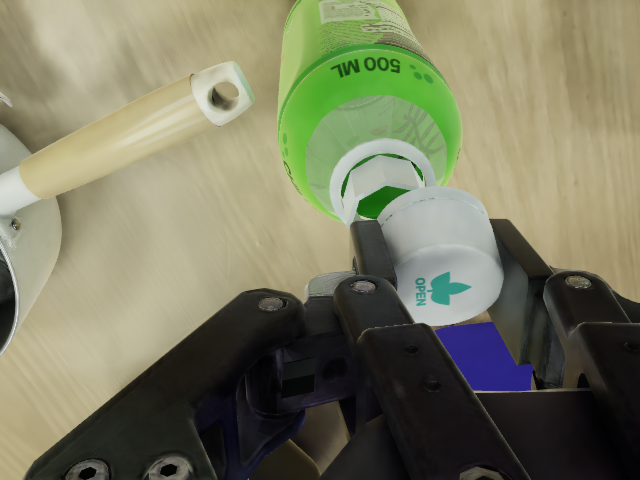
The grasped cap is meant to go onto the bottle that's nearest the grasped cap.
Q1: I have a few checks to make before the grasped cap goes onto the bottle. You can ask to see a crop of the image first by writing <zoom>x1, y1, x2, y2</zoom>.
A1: <zoom>280, 150, 520, 390</zoom>
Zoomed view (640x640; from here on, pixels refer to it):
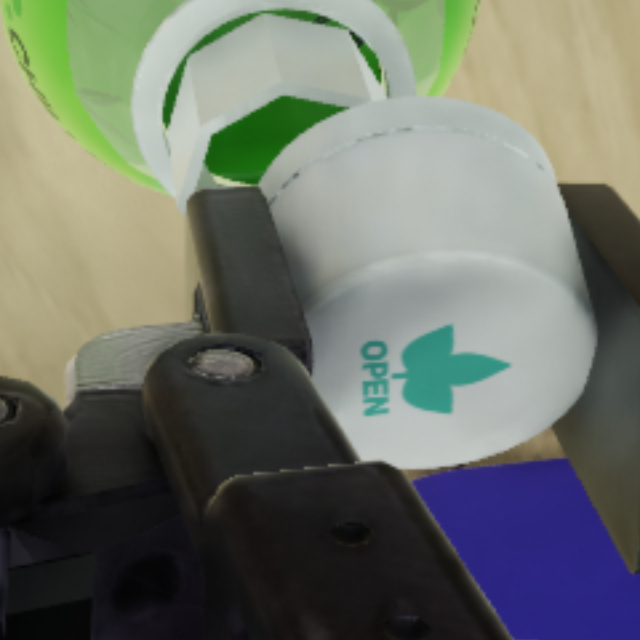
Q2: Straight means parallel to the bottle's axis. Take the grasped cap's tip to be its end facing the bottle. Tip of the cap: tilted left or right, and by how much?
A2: Right by 5°
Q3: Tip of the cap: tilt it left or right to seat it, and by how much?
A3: Left by 5°
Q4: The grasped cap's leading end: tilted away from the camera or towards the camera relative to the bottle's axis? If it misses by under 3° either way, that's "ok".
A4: Towards
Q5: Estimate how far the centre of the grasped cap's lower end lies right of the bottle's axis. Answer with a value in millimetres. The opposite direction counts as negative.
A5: 9.6
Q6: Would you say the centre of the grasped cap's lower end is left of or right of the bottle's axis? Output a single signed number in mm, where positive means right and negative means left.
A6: 9.6
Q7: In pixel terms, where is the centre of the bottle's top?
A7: (294, 187)
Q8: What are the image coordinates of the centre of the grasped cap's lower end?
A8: (401, 210)
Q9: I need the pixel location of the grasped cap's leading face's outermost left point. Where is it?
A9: (253, 244)
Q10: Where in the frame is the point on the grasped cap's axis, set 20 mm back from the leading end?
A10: (431, 366)
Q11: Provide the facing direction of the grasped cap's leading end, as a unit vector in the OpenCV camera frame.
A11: [-0.01, -0.71, 0.70]
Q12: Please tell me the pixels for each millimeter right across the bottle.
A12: 9.7
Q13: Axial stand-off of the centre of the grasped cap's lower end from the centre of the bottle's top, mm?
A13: 10.5 mm
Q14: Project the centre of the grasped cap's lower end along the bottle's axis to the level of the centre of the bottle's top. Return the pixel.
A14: (383, 159)
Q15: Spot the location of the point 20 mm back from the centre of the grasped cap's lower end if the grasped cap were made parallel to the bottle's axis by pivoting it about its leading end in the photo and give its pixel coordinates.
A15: (441, 325)
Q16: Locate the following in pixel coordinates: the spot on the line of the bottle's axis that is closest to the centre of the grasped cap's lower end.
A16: (307, 240)
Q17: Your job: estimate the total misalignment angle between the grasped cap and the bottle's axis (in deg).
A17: 14°
